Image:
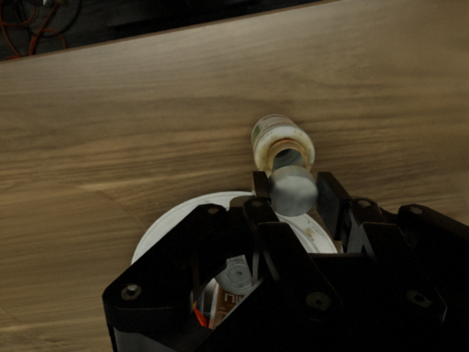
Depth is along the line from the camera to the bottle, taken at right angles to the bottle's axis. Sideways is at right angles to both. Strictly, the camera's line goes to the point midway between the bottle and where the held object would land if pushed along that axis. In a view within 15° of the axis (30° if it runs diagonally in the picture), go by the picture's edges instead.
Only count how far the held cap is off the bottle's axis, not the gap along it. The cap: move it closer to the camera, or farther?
Closer
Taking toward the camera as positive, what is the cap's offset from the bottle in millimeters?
-5 mm
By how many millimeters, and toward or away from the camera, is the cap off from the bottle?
5 mm away from the camera.
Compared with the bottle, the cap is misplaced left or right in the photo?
Left
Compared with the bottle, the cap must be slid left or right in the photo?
Right
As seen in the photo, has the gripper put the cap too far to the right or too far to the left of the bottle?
It has put it too far to the left.
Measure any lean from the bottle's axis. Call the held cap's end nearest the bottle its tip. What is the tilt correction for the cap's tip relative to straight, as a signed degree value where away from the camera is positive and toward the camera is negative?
+11°
